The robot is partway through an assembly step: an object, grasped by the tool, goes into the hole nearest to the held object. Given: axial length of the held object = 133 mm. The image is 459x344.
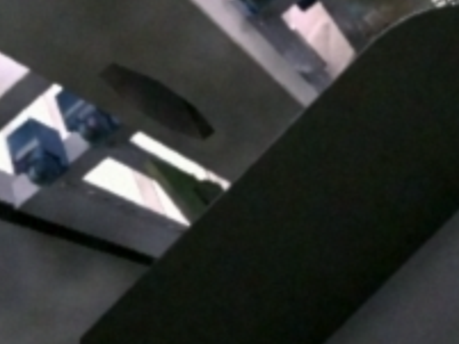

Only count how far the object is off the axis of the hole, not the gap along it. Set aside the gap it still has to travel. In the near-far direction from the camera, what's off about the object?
It's too far from the camera.

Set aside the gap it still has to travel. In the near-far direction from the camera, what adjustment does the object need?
Move it nearer the camera.

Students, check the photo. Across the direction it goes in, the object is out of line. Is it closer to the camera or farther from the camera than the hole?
Farther

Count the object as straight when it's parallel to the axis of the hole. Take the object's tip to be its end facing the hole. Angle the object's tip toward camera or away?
away

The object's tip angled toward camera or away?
toward

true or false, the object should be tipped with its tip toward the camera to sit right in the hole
false

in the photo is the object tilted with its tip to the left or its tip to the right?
left

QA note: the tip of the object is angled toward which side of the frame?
Left

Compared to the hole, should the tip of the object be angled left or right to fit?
Right.
